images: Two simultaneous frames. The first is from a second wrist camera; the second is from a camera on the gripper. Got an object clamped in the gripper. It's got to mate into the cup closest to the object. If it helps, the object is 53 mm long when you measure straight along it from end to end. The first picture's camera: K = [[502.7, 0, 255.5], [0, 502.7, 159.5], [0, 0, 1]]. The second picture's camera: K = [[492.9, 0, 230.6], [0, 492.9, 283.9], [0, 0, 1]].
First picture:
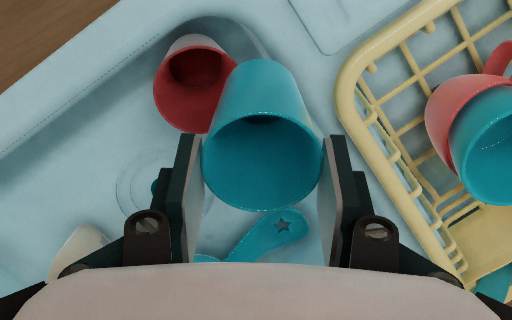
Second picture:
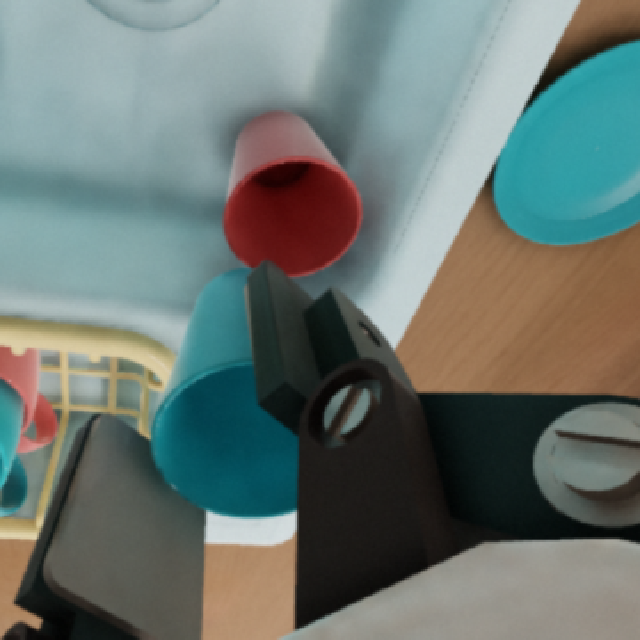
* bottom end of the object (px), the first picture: (260, 92)
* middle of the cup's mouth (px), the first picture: (199, 91)
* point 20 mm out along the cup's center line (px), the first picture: (202, 106)
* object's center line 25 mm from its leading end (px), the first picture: (260, 122)
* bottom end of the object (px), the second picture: (246, 315)
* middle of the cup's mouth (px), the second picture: (292, 222)
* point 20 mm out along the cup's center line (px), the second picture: (301, 261)
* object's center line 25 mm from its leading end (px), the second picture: (249, 364)
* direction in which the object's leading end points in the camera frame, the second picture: [0.00, -0.43, 0.90]
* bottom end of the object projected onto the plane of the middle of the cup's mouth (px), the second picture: (243, 278)
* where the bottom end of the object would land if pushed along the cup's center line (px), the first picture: (254, 80)
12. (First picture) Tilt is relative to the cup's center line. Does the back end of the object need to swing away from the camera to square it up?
No
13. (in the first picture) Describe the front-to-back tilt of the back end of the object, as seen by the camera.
Leaning away from the camera
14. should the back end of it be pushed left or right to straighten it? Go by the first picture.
right
